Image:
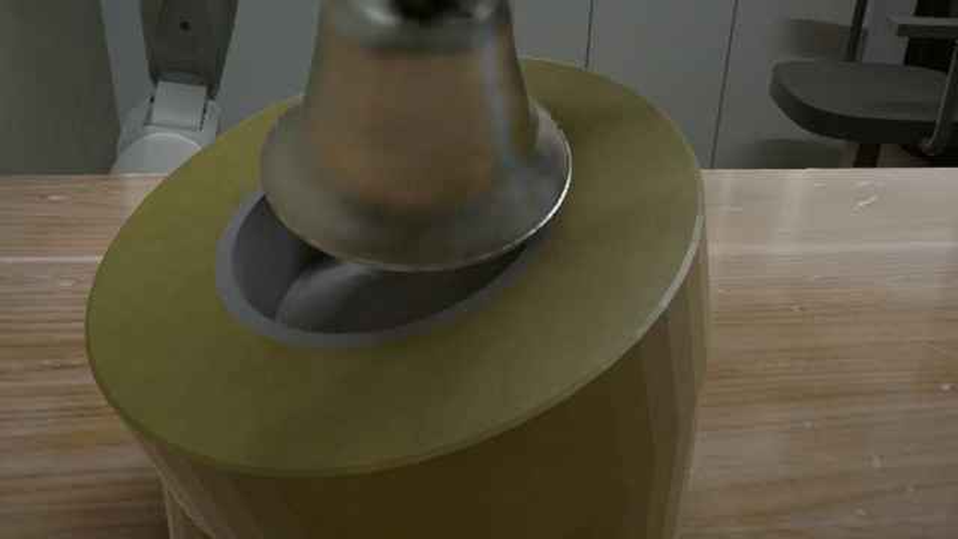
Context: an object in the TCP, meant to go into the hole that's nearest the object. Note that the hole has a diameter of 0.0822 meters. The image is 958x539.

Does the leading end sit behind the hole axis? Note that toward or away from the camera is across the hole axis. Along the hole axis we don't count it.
yes
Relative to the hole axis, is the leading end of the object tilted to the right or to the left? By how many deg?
left, 12 degrees
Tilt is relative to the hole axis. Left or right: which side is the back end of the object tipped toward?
Right
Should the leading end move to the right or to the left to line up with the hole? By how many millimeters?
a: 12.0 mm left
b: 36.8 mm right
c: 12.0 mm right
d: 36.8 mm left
a
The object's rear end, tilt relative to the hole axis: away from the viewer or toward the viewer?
toward
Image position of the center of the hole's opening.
(385, 217)
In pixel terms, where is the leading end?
(417, 161)
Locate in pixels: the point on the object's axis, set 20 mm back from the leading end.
(416, 97)
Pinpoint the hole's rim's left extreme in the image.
(231, 266)
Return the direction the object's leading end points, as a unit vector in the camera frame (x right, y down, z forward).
[-0.04, 0.68, 0.73]
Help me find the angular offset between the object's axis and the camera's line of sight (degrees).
49 degrees
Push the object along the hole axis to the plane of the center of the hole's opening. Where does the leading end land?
(426, 192)
